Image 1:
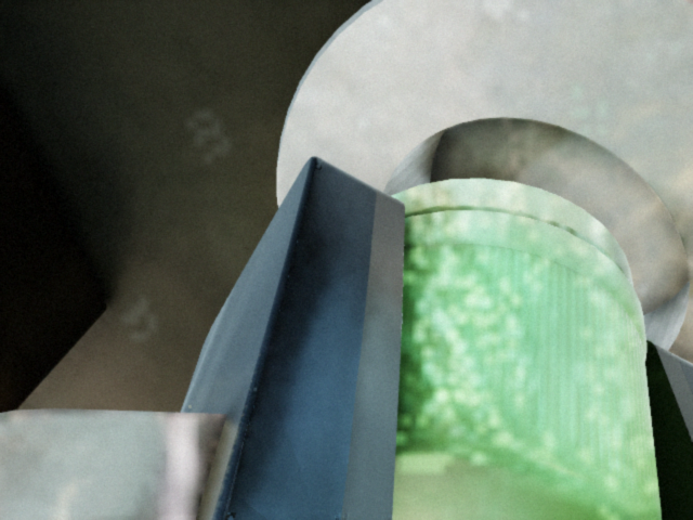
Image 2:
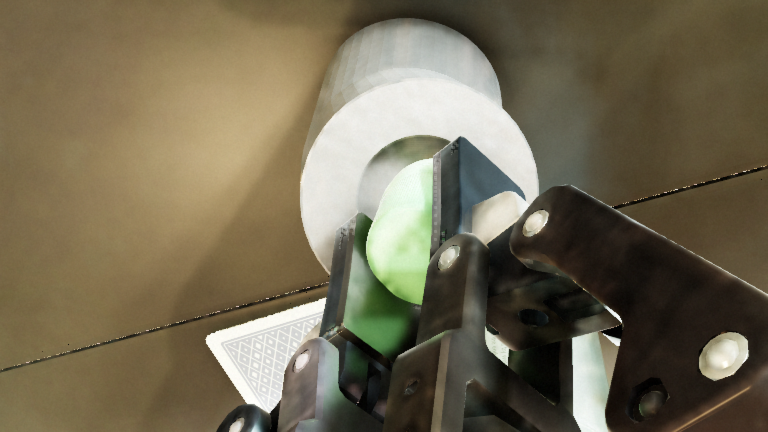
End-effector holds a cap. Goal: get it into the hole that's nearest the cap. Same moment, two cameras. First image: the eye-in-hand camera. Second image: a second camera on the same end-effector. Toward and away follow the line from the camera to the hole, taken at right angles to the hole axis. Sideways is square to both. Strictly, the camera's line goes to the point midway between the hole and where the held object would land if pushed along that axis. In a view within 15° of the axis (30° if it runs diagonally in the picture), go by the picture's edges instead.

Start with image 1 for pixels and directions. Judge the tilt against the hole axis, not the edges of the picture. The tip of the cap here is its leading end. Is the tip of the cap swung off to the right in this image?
No.
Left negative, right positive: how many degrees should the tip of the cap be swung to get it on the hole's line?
22°
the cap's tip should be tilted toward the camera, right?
no
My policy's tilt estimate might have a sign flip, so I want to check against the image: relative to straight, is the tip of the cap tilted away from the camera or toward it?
The tip is tilted toward the camera.
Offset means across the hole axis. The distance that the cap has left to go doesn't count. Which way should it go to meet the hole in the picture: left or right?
Right
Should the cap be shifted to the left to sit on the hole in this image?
No
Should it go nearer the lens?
No
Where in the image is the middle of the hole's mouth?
(516, 270)
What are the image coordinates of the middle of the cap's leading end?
(477, 290)
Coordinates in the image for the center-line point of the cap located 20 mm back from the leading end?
(458, 507)
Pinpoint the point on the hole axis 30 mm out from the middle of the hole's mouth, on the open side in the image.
(366, 488)
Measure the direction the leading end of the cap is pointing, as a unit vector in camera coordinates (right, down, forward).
[0.19, -0.70, 0.69]
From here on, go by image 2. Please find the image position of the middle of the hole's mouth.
(421, 199)
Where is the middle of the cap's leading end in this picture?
(439, 207)
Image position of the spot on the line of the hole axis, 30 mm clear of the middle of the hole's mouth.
(438, 229)
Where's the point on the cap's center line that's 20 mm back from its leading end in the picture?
(425, 251)
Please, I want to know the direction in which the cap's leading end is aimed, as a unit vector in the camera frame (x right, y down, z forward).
[0.20, -0.47, 0.86]
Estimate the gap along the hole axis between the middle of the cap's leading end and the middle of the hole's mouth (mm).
9 mm
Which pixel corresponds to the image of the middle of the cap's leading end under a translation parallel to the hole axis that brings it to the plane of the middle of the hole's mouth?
(434, 199)
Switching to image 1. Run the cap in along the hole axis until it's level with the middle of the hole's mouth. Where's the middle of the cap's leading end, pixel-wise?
(513, 241)
